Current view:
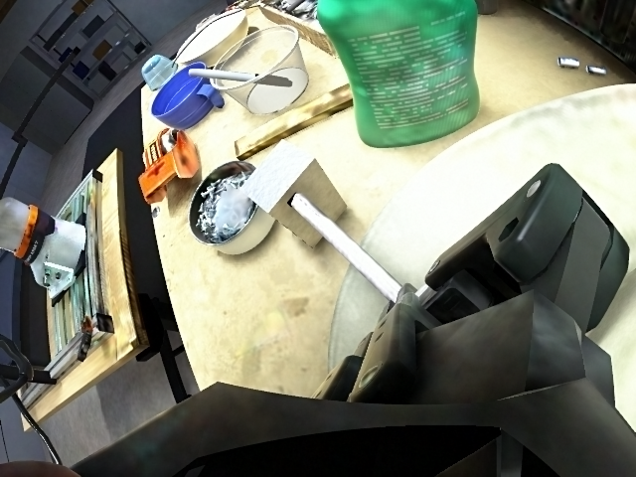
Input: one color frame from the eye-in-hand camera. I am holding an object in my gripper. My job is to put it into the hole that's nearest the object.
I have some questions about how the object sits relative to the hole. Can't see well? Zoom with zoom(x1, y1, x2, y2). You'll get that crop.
zoom(250, 140, 350, 240)
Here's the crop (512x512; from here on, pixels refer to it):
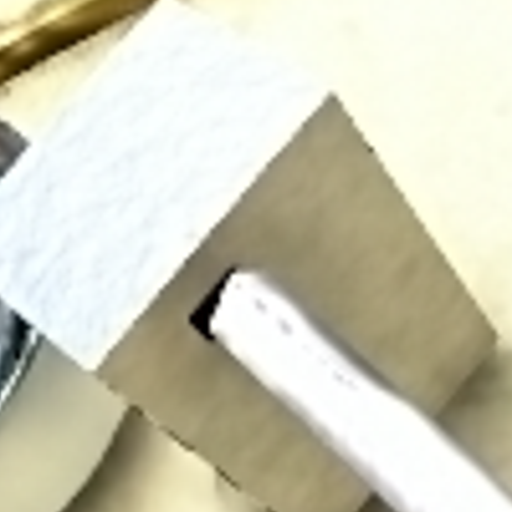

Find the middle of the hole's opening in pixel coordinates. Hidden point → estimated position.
(223, 302)

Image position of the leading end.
(236, 299)

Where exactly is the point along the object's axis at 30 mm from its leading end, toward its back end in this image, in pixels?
(396, 449)

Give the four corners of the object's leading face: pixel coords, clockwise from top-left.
(229, 270), (268, 267), (243, 327), (205, 331)

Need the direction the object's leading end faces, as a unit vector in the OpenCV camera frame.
[-0.63, -0.62, 0.47]

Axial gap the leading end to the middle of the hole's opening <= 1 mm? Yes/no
No

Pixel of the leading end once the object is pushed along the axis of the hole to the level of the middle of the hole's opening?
(199, 272)

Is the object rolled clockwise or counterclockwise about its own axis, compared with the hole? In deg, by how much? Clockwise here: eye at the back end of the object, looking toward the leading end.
Unclear from this view: probably between 30° counterclockwise and 59° counterclockwise. I'd look again from closer, or from another side.

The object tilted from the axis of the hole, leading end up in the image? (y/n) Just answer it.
Yes

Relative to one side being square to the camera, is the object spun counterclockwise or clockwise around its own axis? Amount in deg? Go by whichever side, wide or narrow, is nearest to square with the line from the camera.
Hard to tell from this view: probably between 13° counterclockwise and 42° counterclockwise. A closer look or another angle would help.

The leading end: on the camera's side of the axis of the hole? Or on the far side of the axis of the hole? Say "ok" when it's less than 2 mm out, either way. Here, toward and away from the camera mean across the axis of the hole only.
Camera's side
